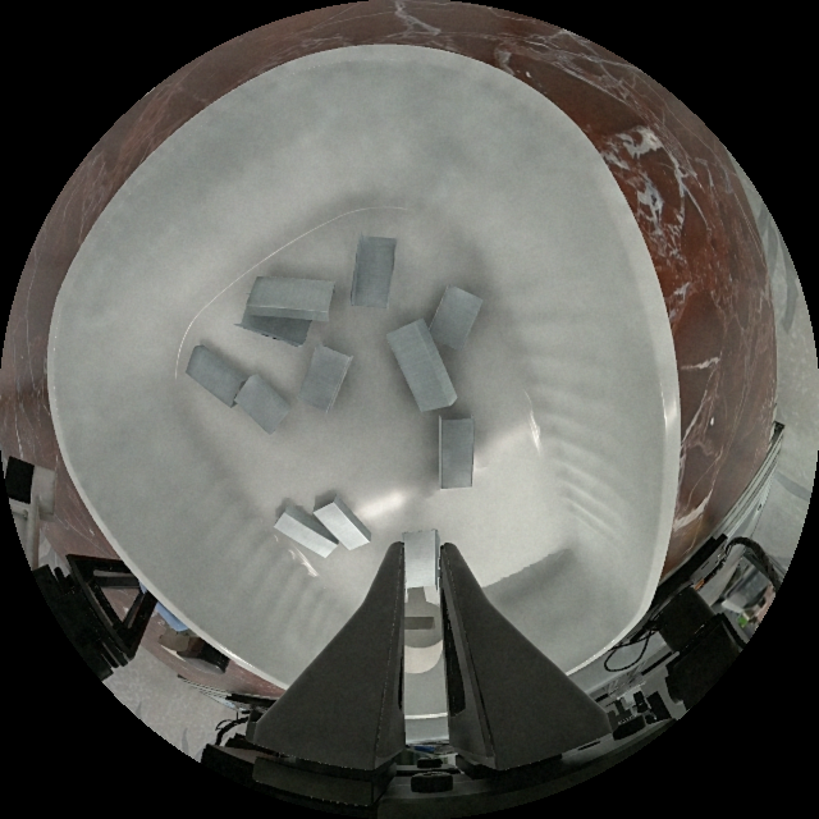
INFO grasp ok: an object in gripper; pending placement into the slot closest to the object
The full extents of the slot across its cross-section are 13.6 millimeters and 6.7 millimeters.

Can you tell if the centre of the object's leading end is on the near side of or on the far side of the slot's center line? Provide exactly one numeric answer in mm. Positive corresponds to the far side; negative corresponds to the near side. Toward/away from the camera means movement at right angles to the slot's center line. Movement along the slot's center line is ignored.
6.5
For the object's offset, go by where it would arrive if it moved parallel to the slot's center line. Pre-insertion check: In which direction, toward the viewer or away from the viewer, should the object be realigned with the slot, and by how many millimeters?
Toward the viewer, 6.5 mm
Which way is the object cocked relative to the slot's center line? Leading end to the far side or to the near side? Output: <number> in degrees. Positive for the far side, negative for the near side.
-4
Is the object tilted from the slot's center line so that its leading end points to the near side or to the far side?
Near side
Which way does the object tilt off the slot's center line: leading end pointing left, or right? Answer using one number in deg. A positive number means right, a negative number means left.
6
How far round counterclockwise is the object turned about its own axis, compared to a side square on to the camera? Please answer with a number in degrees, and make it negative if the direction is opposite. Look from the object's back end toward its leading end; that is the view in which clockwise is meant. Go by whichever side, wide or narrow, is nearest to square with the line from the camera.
7
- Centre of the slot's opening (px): [418, 623]
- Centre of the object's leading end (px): [421, 591]
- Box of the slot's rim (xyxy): [402, 616, 435, 629]
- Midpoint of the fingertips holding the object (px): [420, 555]
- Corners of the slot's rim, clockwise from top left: [402, 616], [434, 616], [435, 628], [402, 629]
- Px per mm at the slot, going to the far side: 1.9
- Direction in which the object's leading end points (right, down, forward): [0.04, 0.98, 0.20]
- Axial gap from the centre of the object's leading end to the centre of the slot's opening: 15.8 mm
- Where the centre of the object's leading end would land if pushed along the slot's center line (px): [418, 611]
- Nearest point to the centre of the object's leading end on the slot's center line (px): [421, 603]
